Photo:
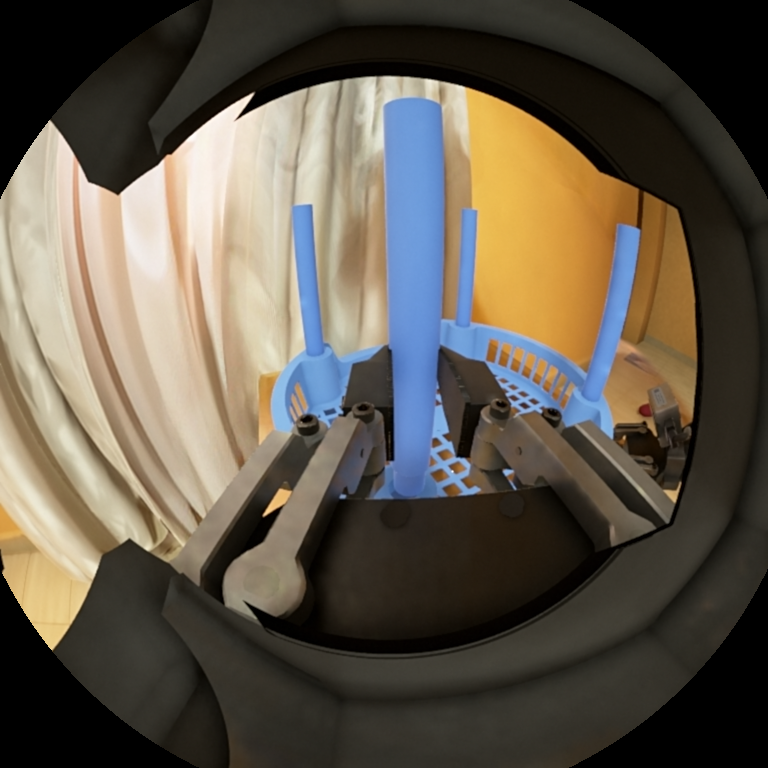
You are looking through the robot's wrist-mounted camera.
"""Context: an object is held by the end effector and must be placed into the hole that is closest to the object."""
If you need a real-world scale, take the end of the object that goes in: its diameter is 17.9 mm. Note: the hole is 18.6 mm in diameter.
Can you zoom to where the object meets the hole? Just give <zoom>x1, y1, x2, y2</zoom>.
<zoom>320, 370, 480, 530</zoom>
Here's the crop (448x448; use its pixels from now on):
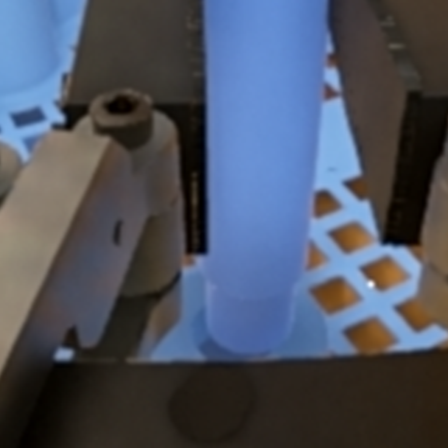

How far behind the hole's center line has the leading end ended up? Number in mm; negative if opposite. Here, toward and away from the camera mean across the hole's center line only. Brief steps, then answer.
Leading end at (249, 323), hole at (235, 330)
Gap along the axis ≈ 0.3 mm
Pushed straight in, it lands at (249, 324)
Its miss has a component of 7.0 px away from the viewer
Scale that way ≈ 3.62 px/mm
Offset = 7.0 / 3.62 = 1.9 mm
Answer: 1.9

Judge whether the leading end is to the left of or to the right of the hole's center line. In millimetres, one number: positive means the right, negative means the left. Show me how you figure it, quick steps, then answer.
Leading end at (249, 323), hole at (235, 330)
Gap along the axis ≈ 0.3 mm
Pushed straight in, it lands at (249, 324)
Its miss has a component of 13.5 px to the right
Scale that way ≈ 4.76 px/mm
Offset = 13.5 / 4.76 = 2.8 mm
Answer: 2.8

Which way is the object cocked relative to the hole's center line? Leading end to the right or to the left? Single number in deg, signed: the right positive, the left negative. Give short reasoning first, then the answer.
Leading end at (249, 323)
50 mm back along its center line: (257, 138)
If it were straight, that would be at (260, 137)
The difference has a component of 2.8 px to the left
At about 5.82 px/mm, that's 2.8 / 5.82 = 0.5 mm
Its rear end leans asin(0.5 / 50) = 1° that way, so its leading end points to the right
Answer: 1

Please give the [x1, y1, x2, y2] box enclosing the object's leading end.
[206, 292, 291, 357]

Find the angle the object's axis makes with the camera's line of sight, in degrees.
39

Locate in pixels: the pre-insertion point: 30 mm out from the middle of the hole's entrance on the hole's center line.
(240, 229)

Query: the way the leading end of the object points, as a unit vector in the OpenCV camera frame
[0.03, 0.86, 0.51]

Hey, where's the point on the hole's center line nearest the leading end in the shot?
(235, 329)
